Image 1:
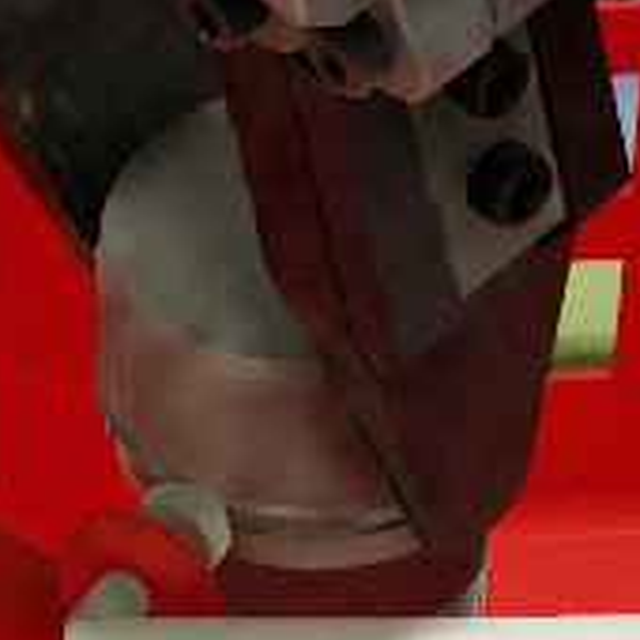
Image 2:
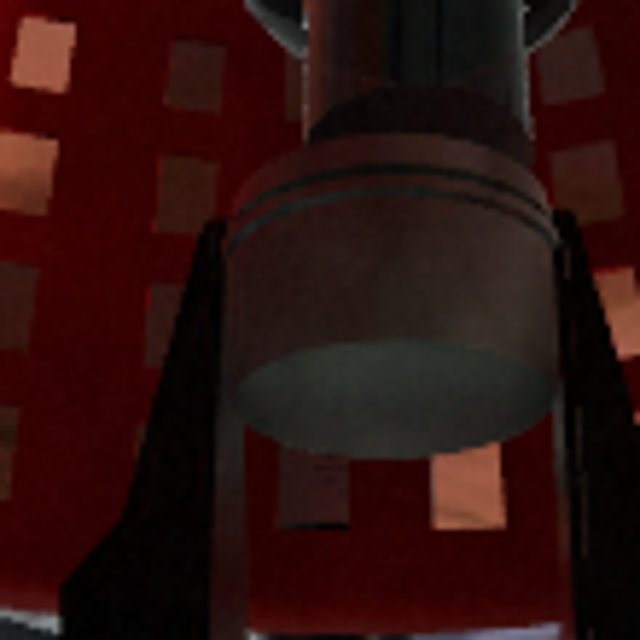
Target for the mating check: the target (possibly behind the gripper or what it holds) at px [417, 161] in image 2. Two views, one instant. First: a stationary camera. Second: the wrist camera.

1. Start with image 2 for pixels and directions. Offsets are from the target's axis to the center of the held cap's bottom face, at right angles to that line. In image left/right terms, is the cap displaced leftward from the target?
Yes
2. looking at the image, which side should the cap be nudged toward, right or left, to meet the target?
right
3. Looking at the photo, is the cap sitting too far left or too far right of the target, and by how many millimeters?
Too far left, 2 mm
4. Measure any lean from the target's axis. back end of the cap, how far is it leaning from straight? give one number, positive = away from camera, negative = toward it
+8°
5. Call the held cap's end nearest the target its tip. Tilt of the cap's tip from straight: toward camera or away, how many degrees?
Toward, 8°
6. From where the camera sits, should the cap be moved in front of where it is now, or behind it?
behind
